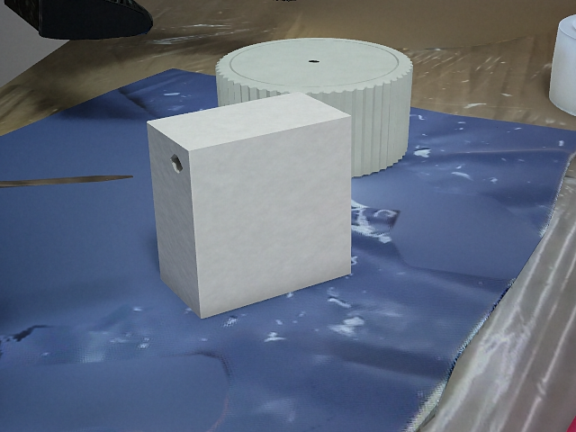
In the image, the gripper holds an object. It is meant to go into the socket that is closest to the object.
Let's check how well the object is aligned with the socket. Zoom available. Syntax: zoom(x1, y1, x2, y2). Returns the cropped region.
zoom(60, 100, 240, 280)
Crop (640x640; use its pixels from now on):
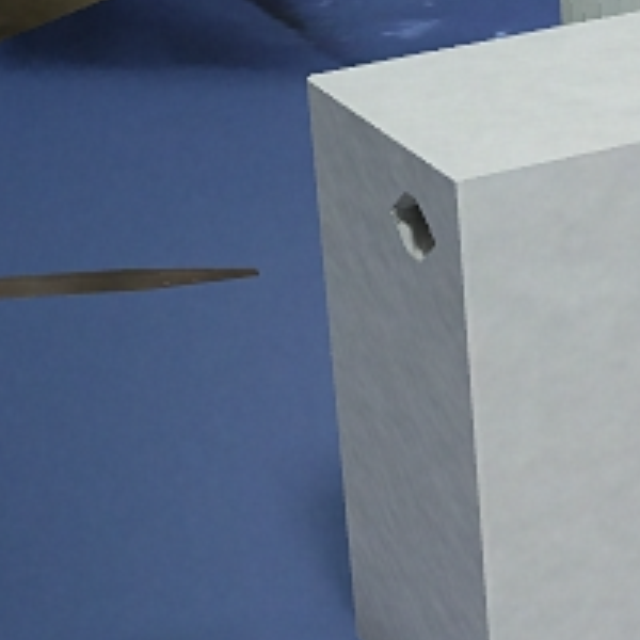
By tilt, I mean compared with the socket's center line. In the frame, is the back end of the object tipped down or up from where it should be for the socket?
up
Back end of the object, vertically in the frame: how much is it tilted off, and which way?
8.5°, up
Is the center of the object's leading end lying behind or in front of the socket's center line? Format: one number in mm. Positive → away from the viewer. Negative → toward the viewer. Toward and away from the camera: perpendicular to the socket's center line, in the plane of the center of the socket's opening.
-7.2
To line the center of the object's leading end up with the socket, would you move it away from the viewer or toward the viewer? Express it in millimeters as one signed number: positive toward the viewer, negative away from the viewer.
-7.2
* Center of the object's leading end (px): (257, 272)
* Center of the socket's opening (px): (413, 227)
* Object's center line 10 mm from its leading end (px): (138, 279)
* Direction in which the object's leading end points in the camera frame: [0.89, -0.08, 0.45]
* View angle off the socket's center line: 69.0°
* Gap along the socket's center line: 17.0 mm
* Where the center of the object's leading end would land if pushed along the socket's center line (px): (445, 230)
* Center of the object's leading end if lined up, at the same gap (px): (228, 267)
